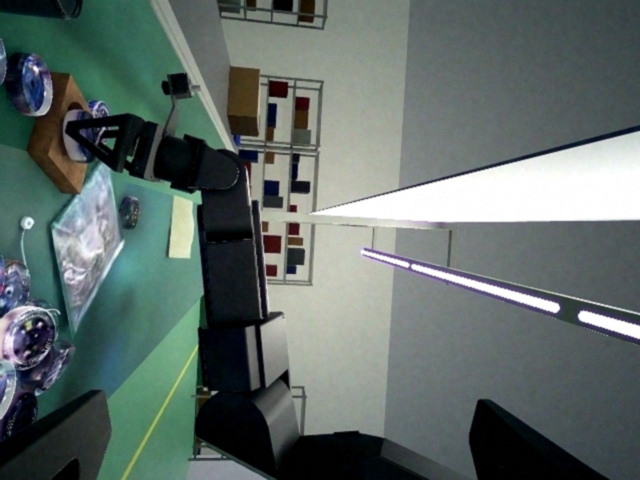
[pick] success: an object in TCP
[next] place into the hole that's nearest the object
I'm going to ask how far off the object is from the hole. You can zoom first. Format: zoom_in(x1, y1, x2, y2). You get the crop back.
zoom_in(10, 90, 140, 220)
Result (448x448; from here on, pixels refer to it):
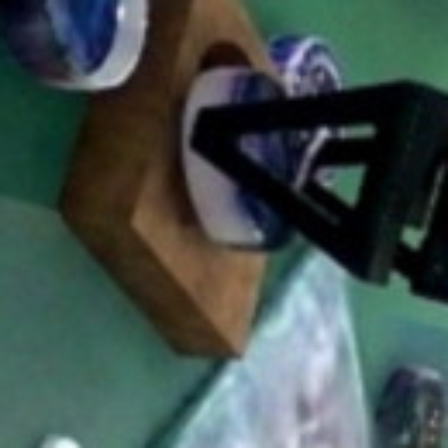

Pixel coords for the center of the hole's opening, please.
(231, 135)

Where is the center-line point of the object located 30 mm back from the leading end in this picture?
(311, 163)

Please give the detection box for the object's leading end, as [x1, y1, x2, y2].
[181, 71, 259, 249]

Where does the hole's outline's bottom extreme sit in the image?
(234, 229)

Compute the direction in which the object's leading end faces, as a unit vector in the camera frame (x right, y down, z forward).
[-0.99, 0.01, -0.12]

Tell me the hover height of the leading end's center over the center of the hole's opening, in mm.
5.3 mm

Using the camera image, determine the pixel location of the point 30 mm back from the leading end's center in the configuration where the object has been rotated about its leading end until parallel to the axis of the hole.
(311, 168)

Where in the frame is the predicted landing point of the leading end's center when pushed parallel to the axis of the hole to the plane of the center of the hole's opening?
(206, 160)

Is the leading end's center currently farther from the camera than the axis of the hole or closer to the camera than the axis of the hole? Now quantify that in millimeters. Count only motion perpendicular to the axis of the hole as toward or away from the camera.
Unclear from this view: probably between 24.0 mm closer and 12.0 mm closer. A closer look or another angle would help.

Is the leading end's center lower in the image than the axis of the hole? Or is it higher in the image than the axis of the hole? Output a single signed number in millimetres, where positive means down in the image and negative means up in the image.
9.4

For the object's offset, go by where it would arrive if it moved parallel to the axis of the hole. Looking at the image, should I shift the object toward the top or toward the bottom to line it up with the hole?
Shift it toward the top of the image.
